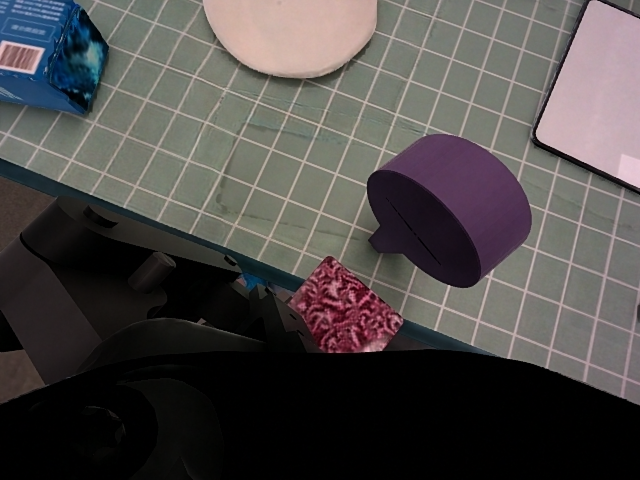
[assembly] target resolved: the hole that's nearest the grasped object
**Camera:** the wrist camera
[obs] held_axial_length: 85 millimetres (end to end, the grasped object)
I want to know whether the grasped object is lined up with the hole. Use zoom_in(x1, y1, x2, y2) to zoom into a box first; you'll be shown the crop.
zoom_in(270, 160, 520, 410)
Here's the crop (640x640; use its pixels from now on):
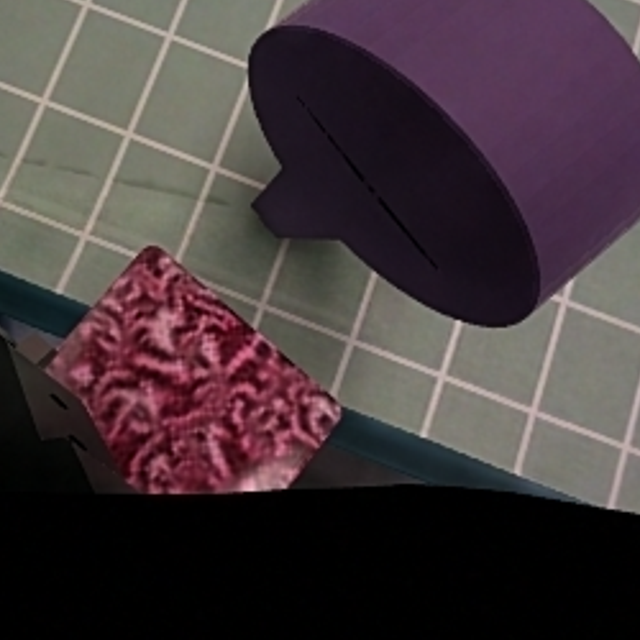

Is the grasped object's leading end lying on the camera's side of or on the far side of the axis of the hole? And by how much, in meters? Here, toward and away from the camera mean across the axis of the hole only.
Camera's side, 0.0135 m

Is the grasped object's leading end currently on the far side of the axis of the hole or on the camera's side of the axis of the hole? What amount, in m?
Camera's side, 0.0135 m

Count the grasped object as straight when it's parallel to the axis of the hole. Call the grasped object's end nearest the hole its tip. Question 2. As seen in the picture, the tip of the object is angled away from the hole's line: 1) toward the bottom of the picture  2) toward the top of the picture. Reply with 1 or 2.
2
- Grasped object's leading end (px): (247, 322)
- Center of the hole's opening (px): (366, 183)
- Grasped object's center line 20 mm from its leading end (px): (188, 394)
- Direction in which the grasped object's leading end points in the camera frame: [0.65, -0.75, 0.12]
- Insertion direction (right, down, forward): [0.79, -0.60, 0.11]
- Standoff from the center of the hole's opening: 0.0473 m
